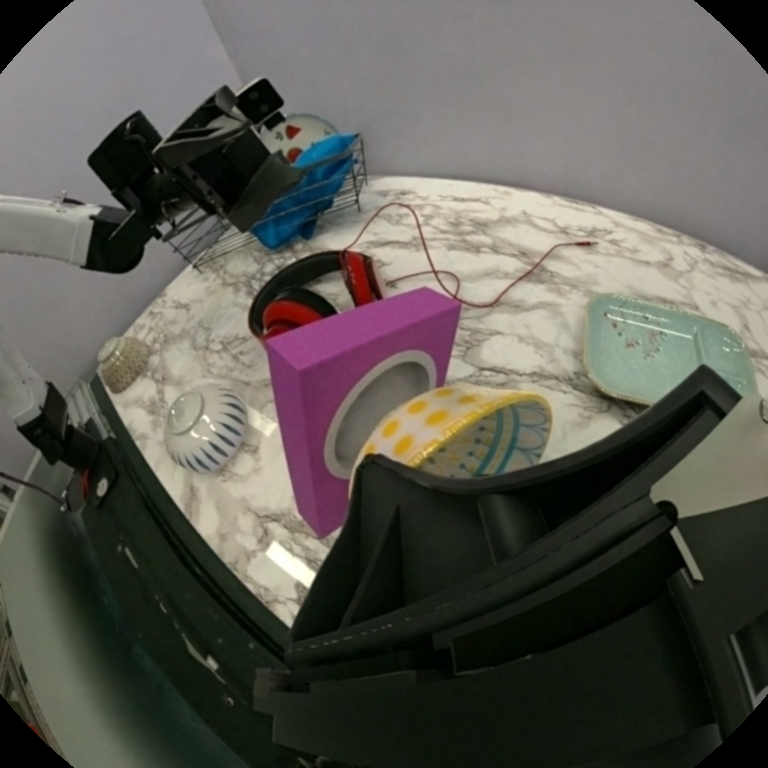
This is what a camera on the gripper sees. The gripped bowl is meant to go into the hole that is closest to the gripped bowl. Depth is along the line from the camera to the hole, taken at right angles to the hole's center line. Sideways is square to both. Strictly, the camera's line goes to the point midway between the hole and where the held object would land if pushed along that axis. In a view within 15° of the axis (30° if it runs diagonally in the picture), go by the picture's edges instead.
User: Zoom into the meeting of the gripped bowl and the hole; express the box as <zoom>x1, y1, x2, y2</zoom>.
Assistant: <zoom>310, 280, 530, 500</zoom>
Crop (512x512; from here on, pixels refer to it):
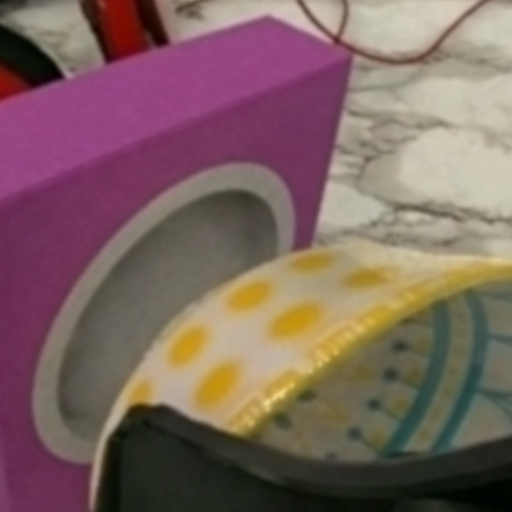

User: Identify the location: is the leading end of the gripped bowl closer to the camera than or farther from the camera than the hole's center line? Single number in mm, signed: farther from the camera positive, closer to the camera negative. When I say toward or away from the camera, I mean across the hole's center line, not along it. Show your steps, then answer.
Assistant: Leading end at (224, 363), hole at (177, 324)
Gap along the axis ≈ 17.4 mm
Pushed straight in, it lands at (175, 324)
Its miss has a component of 0.8 px closer to the camera
Scale that way ≈ 1.87 px/mm
Offset = 0.8 / 1.87 = 0.4 mm
=> -0.4

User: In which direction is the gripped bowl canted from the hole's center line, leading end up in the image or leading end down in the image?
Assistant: up

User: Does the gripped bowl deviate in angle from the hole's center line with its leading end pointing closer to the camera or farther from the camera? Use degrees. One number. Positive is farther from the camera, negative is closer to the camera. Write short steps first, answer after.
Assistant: If it were straight, the gripped bowl would be seen about 66° from end-on
It's seen about 55° from end-on
Its rear end leans 66 - 55 = 11° closer to the camera, so its leading end points farther from the camera
=> 11

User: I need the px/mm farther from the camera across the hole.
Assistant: 1.9

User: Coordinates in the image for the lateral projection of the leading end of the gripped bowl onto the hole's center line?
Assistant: (226, 362)
